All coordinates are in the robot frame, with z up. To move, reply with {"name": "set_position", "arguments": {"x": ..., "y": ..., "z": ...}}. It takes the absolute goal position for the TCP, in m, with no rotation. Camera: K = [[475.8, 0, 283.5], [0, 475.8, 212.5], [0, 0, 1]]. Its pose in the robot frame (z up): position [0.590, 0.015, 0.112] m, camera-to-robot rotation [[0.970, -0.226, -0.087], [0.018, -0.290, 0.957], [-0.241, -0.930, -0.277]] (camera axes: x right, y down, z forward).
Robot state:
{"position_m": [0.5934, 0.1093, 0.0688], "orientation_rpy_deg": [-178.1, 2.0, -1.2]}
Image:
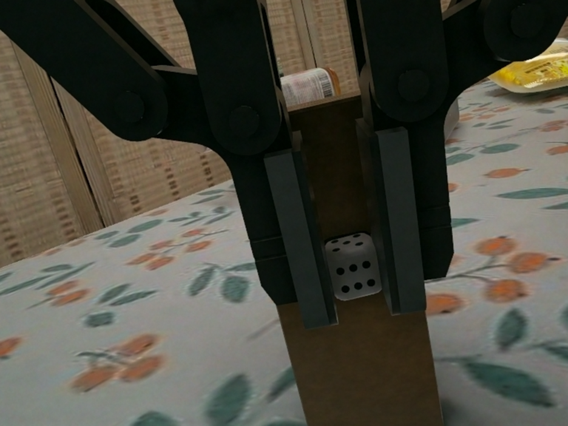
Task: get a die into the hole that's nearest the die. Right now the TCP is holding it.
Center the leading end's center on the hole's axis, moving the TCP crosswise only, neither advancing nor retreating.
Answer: {"name": "set_position", "arguments": {"x": 0.5935, "y": 0.1093, "z": 0.0639}}

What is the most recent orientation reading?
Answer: [-178.1, 2.0, -1.2]
